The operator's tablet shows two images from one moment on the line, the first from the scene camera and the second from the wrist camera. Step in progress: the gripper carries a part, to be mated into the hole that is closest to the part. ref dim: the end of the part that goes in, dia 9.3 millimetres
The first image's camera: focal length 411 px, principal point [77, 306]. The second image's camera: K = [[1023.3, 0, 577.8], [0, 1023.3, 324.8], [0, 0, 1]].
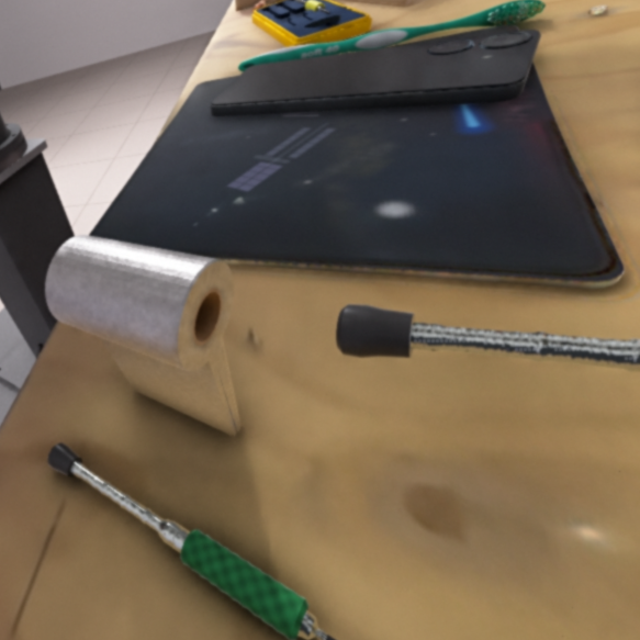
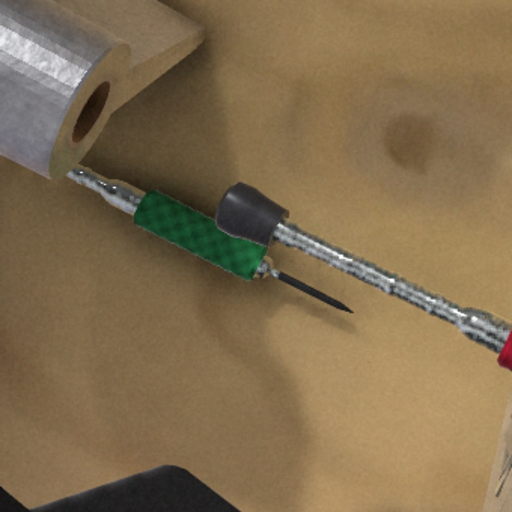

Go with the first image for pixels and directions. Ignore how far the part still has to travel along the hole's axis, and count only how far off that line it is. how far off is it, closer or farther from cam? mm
closer, 6 mm
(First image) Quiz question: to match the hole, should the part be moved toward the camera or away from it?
Away from it
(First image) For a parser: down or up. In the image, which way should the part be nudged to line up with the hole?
down
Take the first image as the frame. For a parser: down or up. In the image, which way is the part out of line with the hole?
up
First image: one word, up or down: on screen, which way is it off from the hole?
up
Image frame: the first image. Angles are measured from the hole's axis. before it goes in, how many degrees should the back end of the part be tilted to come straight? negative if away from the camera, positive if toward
-4°
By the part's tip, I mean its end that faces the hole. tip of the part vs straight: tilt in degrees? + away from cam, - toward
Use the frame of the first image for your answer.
+4°
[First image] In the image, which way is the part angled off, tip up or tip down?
Tip down
